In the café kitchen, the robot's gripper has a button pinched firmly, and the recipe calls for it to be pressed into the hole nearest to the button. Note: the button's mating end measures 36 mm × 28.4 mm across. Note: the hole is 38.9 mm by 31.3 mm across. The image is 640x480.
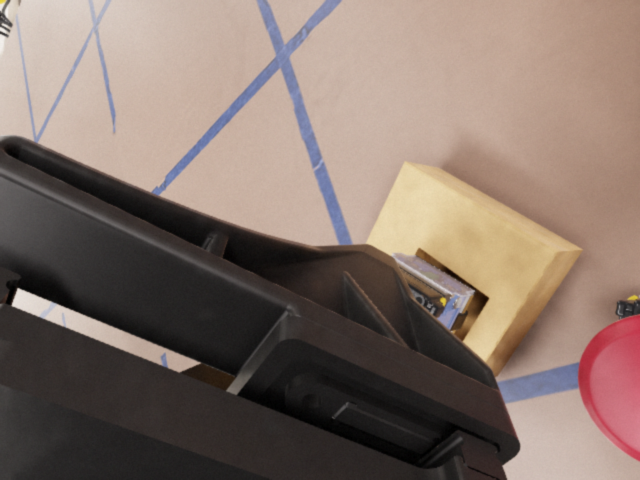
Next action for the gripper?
Tilt the button's rear end 3° away from the viewer, pivoting on its leading end. Turn it 5° clockwise, as seen from its rear end. Then slide it straight in.
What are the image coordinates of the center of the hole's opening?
(435, 300)
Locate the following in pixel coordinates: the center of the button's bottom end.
(431, 300)
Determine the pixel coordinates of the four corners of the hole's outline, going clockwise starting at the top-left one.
(418, 247), (489, 298), (453, 357), (389, 302)
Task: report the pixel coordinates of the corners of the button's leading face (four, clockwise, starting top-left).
(414, 253), (479, 292), (450, 349), (390, 307)
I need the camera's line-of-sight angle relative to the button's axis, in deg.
29
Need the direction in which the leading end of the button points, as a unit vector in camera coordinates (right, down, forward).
[0.66, 0.02, 0.75]
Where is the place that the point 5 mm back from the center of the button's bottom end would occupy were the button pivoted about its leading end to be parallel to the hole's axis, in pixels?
(425, 301)
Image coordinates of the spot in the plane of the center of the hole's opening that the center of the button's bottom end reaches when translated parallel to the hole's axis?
(434, 299)
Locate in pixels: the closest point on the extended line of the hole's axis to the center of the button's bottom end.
(433, 301)
